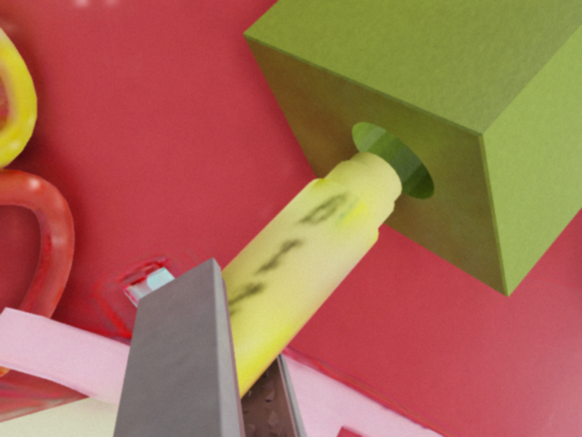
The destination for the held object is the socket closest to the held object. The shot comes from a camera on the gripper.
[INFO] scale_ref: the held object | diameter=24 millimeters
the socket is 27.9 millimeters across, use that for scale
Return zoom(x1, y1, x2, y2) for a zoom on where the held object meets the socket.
zoom(160, 20, 460, 320)
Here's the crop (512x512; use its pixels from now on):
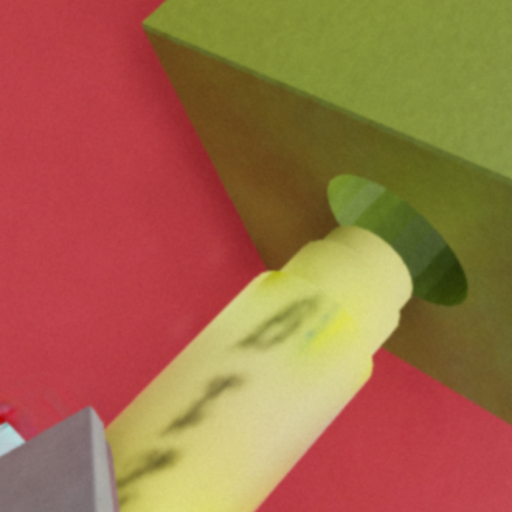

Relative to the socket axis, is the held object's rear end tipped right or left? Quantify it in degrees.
right, 0.2°

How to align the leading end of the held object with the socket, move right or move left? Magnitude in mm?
0 mm

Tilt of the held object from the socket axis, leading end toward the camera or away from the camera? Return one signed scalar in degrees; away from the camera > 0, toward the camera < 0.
13.9

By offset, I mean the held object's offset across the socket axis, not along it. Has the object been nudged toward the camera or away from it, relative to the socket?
Away from it

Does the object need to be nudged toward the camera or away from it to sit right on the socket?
Toward it
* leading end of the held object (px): (368, 267)
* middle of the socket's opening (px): (395, 242)
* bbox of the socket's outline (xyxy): [327, 174, 468, 306]
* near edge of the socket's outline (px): (421, 214)
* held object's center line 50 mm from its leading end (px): (172, 478)
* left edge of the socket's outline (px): (329, 181)
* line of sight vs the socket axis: 67.7°
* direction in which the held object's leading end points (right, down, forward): [0.63, -0.64, 0.44]
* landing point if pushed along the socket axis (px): (377, 257)
